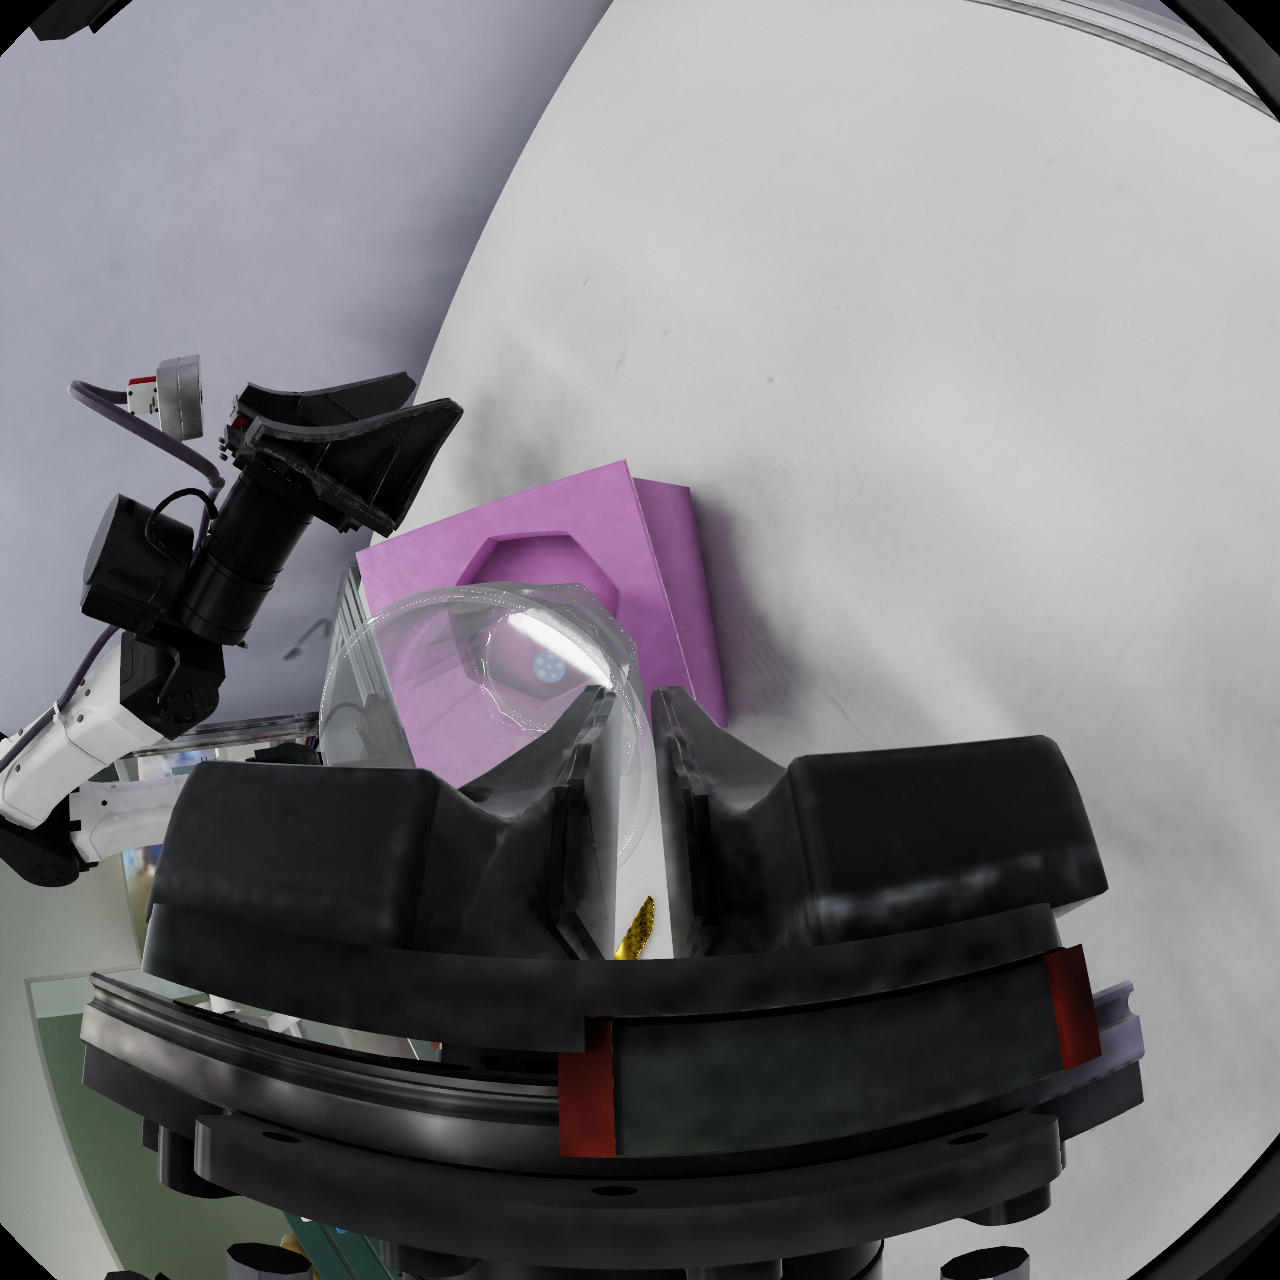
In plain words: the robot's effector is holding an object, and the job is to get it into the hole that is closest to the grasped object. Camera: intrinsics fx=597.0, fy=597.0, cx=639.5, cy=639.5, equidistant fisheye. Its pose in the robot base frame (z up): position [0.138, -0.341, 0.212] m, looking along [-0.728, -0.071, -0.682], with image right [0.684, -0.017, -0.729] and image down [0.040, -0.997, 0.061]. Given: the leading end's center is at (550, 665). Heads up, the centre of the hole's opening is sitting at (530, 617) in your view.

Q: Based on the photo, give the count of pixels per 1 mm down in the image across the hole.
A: 2.6

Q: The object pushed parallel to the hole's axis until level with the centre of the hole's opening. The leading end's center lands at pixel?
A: (553, 663)

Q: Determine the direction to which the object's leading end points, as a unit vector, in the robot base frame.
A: [-0.68, 0.16, -0.72]

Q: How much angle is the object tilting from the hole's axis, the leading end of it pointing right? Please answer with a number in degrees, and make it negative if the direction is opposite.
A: 0.0

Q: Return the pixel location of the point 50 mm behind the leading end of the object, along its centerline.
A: (515, 711)

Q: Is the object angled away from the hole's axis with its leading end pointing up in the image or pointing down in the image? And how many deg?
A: up, 8.9°

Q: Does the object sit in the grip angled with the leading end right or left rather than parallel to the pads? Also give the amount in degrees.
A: right, 3.7°

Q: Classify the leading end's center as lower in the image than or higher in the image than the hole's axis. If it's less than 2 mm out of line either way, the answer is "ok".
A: lower

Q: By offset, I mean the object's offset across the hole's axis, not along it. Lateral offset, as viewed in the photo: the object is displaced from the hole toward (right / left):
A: Right

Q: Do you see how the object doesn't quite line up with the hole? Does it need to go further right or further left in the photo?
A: It needs to go further left.

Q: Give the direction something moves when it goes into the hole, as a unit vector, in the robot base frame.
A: [-0.69, 0.00, -0.73]

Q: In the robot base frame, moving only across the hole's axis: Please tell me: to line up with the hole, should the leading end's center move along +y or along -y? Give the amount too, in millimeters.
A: +y, 17.9 mm

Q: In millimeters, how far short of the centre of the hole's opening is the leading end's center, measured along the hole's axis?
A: Unclear when looking along the axis: probably 0 to 12 mm. A side view would settle it.

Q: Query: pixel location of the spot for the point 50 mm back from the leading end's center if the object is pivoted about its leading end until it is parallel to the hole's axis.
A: (514, 685)

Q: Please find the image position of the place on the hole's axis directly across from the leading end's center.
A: (526, 617)
